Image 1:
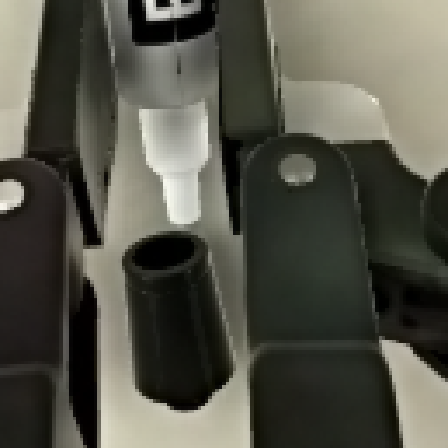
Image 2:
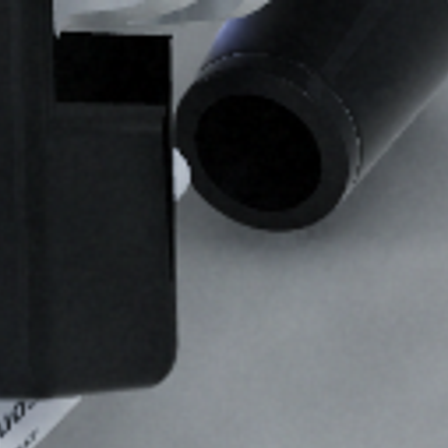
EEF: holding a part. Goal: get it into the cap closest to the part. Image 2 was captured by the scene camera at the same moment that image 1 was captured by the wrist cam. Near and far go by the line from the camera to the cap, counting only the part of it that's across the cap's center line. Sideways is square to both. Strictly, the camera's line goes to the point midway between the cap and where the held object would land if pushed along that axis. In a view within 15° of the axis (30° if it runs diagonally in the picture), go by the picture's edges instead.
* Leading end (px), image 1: x=185, y=221
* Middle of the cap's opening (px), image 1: x=164, y=252
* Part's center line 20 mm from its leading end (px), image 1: x=173, y=111
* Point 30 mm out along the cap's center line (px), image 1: x=136, y=87
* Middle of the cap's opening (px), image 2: x=258, y=152
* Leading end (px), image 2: x=165, y=164
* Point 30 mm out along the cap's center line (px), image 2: x=117, y=348
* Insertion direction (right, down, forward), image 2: [0.33, -0.55, 0.77]
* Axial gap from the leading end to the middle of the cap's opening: 7 mm
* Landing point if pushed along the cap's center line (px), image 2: x=197, y=122
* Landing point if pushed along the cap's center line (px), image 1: x=191, y=258
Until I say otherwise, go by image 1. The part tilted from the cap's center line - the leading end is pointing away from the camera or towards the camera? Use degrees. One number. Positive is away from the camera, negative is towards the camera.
5
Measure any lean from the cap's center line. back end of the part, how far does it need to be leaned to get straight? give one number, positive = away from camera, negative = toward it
+5°
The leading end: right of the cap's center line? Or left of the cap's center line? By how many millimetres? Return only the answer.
4 mm right
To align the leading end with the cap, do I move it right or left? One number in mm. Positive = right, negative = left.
-4
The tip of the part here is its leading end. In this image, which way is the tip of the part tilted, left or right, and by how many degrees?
Left, 3 degrees
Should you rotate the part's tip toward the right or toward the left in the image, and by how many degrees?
Toward the right, 3°
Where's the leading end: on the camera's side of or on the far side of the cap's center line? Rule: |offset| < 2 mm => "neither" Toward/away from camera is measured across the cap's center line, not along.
Camera's side
